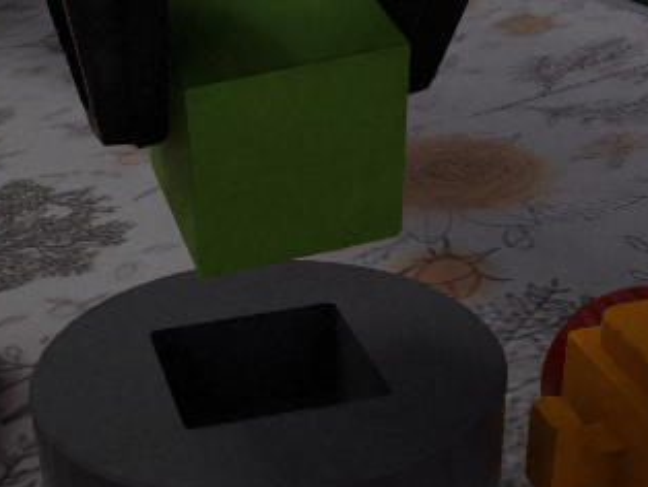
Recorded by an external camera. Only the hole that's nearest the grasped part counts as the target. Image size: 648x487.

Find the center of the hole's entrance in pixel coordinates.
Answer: [264, 361]

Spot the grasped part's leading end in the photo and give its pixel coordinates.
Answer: [272, 202]

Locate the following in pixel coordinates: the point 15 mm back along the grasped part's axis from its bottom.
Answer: [267, 93]

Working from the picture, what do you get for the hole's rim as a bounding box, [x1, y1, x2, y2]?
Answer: [148, 301, 394, 430]

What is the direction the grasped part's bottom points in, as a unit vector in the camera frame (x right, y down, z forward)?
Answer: [0.07, 0.68, 0.73]

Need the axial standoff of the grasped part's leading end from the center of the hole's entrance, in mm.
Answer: 23.5

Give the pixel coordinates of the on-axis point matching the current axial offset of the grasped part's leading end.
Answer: [256, 196]

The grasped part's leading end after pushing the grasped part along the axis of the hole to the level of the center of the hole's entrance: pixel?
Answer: [279, 368]

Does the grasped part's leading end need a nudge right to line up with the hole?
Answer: no

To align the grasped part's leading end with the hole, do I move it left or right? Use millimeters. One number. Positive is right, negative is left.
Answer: -1.9

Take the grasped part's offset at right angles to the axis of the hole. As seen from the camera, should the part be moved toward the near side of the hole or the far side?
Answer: far

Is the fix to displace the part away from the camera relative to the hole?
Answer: Yes

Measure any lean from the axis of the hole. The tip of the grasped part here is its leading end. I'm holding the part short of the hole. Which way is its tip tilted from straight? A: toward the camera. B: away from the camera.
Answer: B

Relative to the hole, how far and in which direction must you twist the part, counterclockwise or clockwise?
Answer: Twist it 2° clockwise.

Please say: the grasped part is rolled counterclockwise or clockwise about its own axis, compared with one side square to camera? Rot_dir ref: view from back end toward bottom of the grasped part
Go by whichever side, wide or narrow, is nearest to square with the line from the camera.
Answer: counterclockwise
